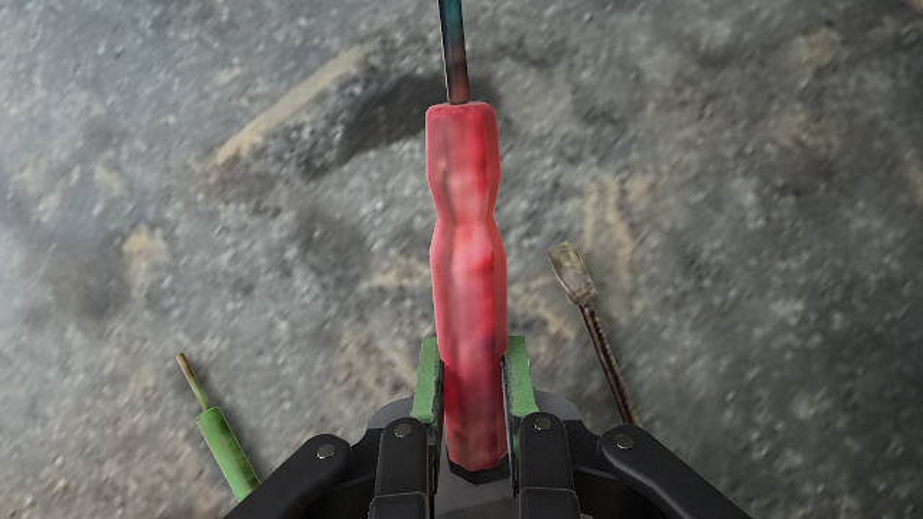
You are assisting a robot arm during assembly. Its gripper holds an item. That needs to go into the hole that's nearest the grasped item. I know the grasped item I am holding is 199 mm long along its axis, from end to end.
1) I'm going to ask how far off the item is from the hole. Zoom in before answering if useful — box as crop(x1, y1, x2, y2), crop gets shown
crop(300, 219, 600, 519)
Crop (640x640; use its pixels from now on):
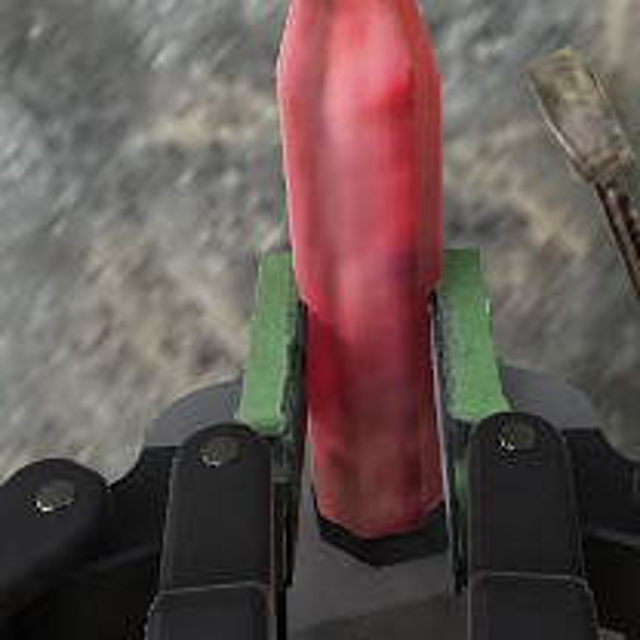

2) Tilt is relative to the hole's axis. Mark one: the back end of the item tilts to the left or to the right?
right

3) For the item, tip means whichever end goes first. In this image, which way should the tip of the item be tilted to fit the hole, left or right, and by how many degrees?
Right, 4 degrees

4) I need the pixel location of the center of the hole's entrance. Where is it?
(392, 493)

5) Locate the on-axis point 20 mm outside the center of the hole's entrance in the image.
(380, 409)

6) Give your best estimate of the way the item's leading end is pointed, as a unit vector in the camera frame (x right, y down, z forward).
[0.06, 0.91, 0.41]

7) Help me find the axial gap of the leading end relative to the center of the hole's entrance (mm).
1.9 mm

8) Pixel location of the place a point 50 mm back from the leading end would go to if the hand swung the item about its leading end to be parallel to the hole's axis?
(344, 259)

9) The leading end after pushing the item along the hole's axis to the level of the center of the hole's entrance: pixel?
(380, 498)
